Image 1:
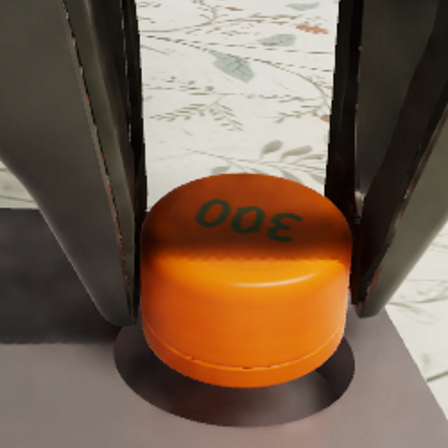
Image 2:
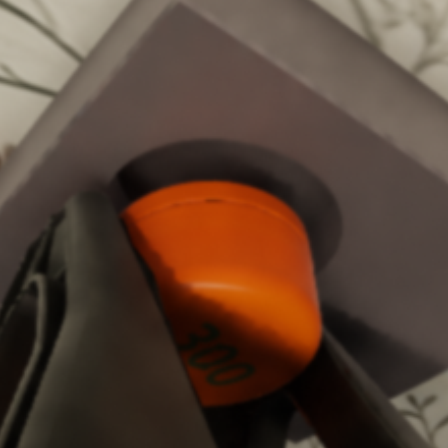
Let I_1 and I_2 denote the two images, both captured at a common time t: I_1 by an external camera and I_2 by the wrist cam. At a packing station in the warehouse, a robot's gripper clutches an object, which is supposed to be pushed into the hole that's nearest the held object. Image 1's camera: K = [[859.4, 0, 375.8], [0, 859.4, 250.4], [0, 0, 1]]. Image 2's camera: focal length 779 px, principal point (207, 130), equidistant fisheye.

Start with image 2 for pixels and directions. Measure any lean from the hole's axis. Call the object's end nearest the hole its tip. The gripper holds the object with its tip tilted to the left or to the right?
The tip is tilted to the left.
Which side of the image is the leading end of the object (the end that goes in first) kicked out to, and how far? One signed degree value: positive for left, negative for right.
9°
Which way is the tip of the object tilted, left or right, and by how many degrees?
Left, 9 degrees
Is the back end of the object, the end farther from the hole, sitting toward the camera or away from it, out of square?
Toward the camera
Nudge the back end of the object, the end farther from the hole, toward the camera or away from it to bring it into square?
Away from it
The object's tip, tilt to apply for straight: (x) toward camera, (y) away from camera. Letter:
x
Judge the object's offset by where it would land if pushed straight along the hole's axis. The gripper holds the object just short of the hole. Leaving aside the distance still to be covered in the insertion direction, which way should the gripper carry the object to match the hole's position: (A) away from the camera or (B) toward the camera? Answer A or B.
B
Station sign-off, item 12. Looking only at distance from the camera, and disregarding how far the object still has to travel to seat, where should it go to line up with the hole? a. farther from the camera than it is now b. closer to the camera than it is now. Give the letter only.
b
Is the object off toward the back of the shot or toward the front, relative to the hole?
Toward the back
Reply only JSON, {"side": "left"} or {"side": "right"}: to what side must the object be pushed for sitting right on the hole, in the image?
{"side": "right"}
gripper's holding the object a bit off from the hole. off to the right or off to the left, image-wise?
to the left
